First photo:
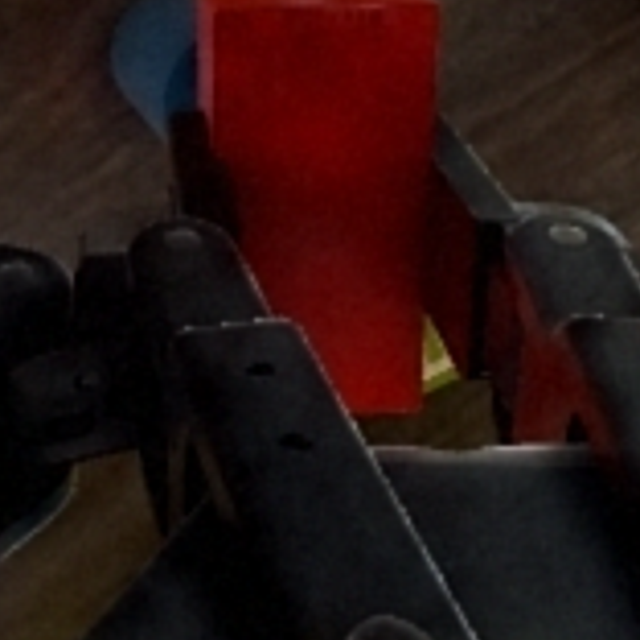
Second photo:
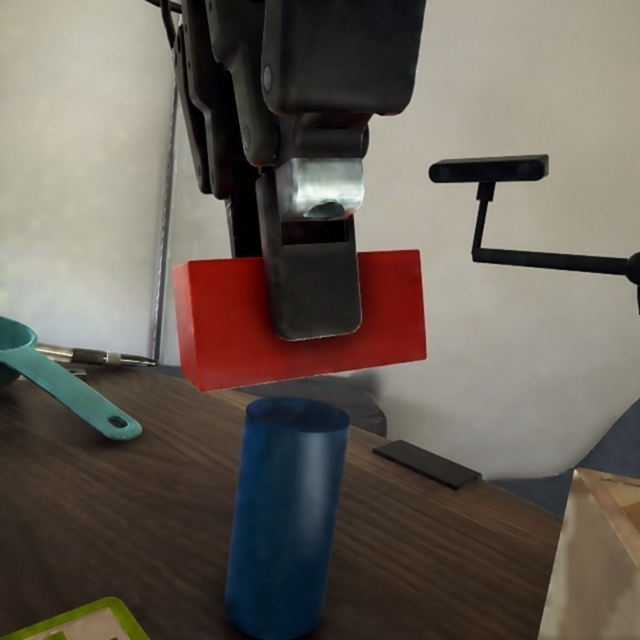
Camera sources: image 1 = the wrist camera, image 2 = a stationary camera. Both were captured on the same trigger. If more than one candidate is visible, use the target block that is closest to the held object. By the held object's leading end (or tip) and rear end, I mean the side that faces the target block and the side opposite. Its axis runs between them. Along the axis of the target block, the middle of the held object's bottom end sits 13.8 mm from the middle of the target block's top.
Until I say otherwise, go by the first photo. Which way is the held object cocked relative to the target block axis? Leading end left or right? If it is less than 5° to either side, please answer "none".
right

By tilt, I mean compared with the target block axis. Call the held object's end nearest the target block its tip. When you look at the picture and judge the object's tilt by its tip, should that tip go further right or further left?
The tip should go further left.

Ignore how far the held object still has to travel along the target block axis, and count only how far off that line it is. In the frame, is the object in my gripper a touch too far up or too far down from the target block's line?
down

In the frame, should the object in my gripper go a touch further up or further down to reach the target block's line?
up

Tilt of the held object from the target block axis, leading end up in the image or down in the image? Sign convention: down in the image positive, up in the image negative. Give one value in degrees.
-9
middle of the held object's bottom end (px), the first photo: (290, 135)
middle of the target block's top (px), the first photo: (246, 107)
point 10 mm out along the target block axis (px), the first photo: (262, 120)
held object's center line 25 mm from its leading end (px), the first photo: (320, 206)
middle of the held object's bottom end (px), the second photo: (302, 367)
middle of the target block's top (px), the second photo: (298, 412)
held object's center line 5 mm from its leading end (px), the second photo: (301, 349)
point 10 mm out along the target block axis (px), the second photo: (303, 377)
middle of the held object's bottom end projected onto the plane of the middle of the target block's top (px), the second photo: (296, 416)
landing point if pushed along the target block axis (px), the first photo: (265, 116)
